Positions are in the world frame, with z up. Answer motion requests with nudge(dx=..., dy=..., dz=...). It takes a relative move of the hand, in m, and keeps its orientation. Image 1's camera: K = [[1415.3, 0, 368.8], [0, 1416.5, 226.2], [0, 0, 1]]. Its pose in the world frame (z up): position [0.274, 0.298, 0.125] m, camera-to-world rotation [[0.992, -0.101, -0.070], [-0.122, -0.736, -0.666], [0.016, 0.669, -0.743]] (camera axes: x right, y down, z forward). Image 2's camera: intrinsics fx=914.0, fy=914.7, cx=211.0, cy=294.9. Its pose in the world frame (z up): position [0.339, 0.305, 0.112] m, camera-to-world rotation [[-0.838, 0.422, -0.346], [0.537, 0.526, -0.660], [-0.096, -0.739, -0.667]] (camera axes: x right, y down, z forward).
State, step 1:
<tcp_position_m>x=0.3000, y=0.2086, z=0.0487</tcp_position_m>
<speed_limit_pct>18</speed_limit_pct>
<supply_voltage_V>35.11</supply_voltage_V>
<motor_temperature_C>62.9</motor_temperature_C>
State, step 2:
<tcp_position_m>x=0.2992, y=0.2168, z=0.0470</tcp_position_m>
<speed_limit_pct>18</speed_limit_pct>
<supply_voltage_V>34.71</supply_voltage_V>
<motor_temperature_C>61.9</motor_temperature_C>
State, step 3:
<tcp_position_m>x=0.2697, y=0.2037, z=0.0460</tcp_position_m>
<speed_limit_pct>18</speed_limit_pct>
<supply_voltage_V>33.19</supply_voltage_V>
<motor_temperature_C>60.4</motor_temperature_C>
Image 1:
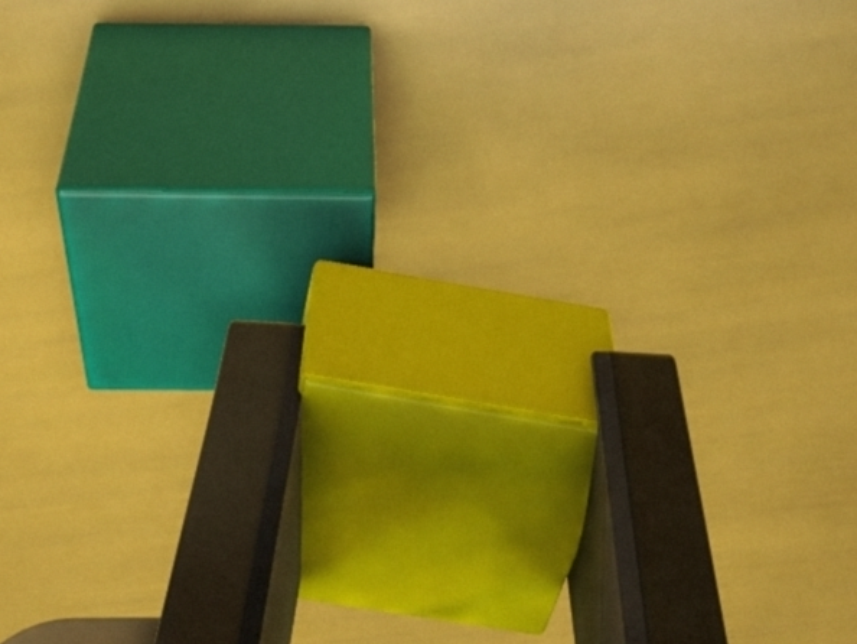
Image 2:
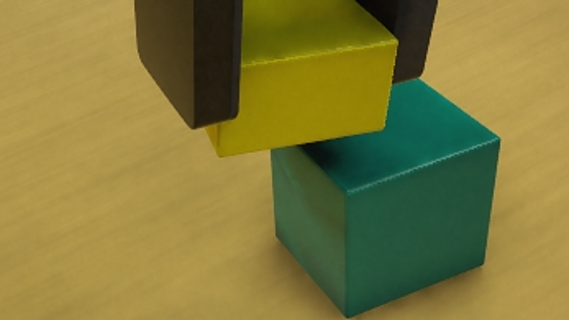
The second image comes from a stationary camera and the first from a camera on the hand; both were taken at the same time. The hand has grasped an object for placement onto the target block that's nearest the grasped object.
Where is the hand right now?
x=0.2697, y=0.2037, z=0.0460
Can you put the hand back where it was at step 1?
nudge(dx=0.0303, dy=0.0049, dz=0.0027)
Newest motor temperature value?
60.4 C
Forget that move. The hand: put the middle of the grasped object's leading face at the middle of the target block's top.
nudge(dx=-0.0196, dy=0.0022, dz=-0.0123)
